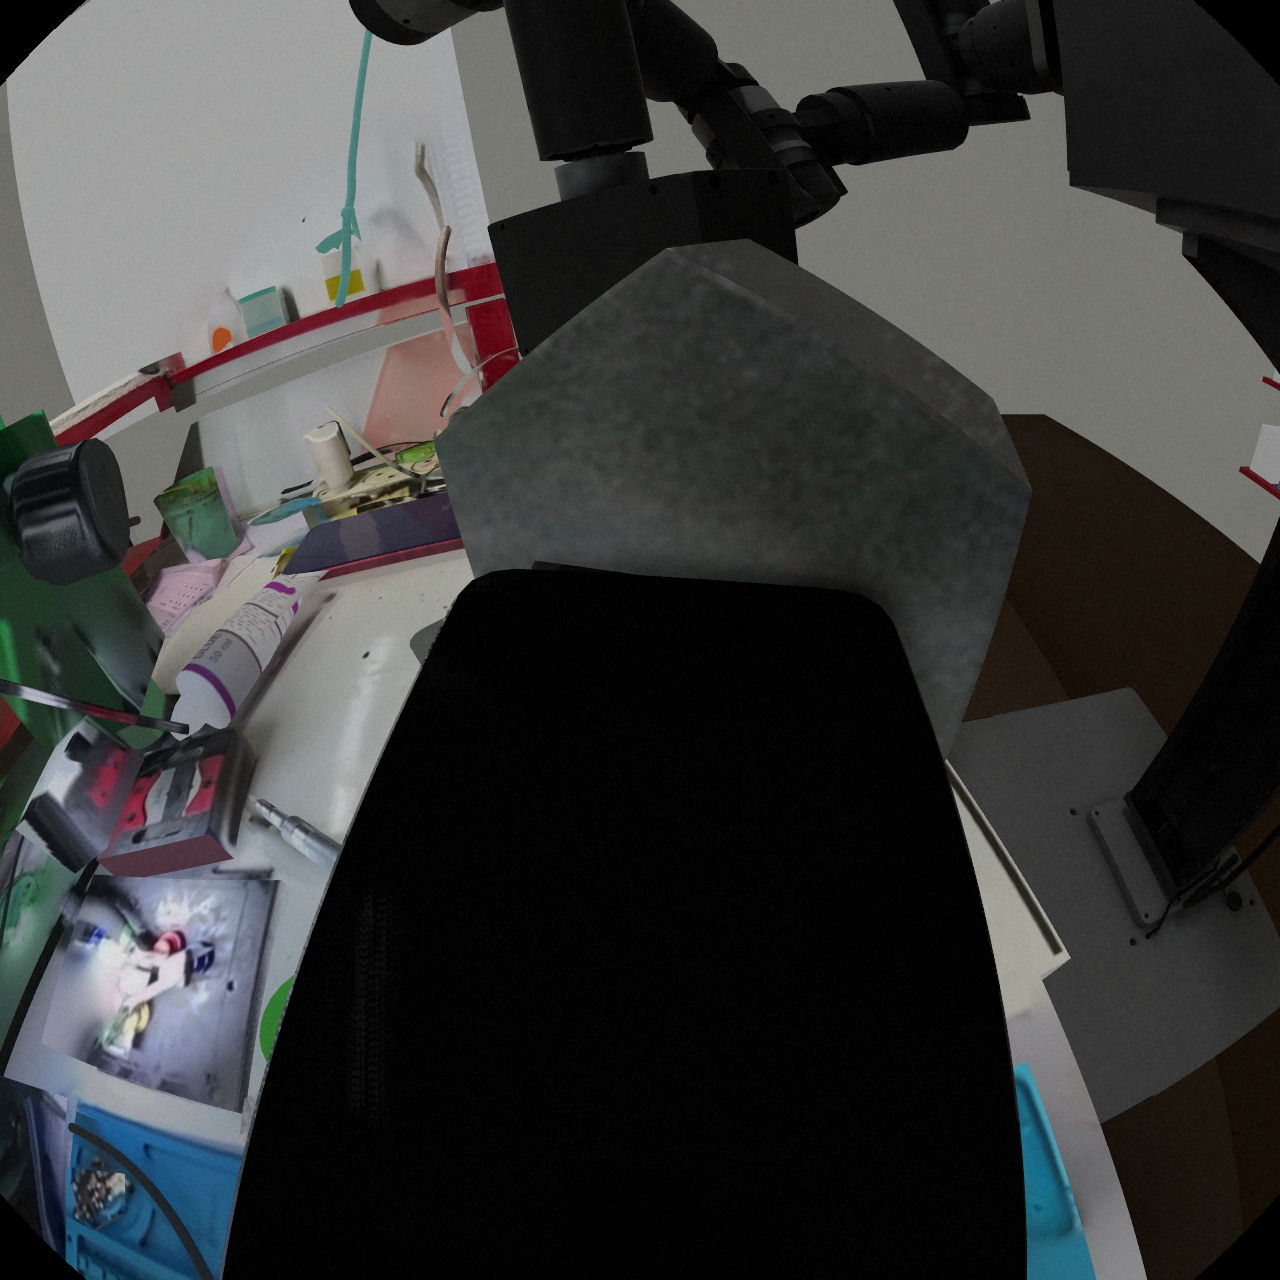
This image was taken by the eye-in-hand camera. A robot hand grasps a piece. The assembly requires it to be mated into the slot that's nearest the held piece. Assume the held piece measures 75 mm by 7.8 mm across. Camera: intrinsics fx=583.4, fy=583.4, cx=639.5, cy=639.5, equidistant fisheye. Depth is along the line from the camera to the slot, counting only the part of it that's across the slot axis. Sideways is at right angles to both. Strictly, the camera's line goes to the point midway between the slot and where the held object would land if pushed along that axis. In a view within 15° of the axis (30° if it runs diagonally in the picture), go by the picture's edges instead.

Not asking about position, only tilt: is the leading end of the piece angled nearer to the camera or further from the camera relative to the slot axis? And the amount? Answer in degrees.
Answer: 8.5° further
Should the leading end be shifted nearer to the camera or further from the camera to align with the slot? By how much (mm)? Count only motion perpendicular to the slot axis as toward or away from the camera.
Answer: 9.7 mm further
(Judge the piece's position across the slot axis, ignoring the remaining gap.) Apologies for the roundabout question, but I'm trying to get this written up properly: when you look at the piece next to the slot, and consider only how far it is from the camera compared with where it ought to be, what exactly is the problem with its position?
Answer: It's too close to the camera
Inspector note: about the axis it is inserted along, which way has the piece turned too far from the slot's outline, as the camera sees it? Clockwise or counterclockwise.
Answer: clockwise
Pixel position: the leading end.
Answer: (677, 590)
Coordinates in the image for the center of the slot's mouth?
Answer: (695, 603)
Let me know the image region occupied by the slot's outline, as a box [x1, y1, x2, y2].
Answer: [531, 562, 888, 650]
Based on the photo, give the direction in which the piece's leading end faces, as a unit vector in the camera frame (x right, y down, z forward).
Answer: [0.08, -0.65, 0.75]
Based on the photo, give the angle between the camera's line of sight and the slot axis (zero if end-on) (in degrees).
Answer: 41.5
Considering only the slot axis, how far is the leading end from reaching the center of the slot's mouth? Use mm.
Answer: 10.6 mm
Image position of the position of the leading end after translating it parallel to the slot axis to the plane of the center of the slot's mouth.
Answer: (697, 559)
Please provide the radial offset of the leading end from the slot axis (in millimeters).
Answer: 10.5
